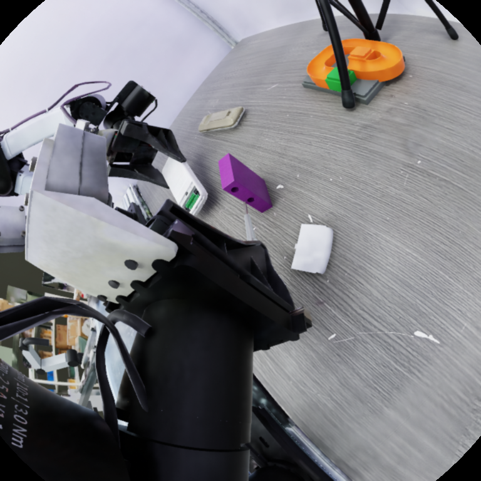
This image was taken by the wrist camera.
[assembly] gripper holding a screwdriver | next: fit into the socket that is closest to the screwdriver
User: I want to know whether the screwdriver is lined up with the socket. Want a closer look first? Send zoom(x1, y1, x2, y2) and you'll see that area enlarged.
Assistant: zoom(190, 180, 290, 280)
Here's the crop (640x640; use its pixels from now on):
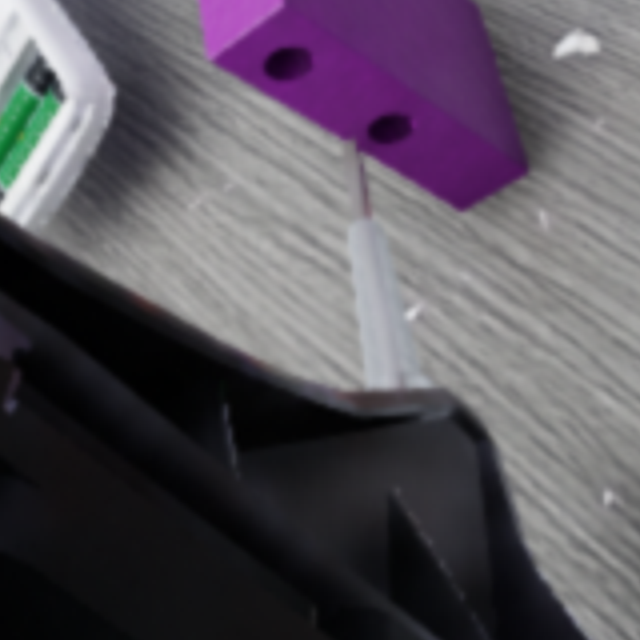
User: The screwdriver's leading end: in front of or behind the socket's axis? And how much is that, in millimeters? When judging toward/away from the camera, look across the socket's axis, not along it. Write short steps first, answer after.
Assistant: Leading end at (348, 143), socket at (390, 128)
Gap along the axis ≈ 0.9 mm
Pushed straight in, it lands at (347, 139)
Its miss has a component of 1.0 px away from the viewer
Scale that way ≈ 3.38 px/mm
Offset = 1.0 / 3.38 = 0.3 mm
Answer: behind, 0.3 mm
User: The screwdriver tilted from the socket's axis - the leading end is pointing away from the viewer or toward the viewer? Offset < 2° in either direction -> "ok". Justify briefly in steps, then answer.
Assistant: Leading end at (348, 143)
50 mm back along its center line: (388, 349)
If it were straight, that would be at (400, 385)
The difference has a component of 31.9 px toward the viewer
At about 2.96 px/mm, that's 31.9 / 2.96 = 10.8 mm
Its rear end leans asin(10.8 / 50) = 12° that way, so its leading end points away from the viewer
Answer: away
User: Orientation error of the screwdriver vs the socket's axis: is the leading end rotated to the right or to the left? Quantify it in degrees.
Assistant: 0°
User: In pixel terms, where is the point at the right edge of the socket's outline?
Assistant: (414, 123)
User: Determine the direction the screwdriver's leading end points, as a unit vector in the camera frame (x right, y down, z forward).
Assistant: [-0.11, -0.76, 0.64]
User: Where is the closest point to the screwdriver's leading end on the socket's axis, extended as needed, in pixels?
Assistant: (391, 132)
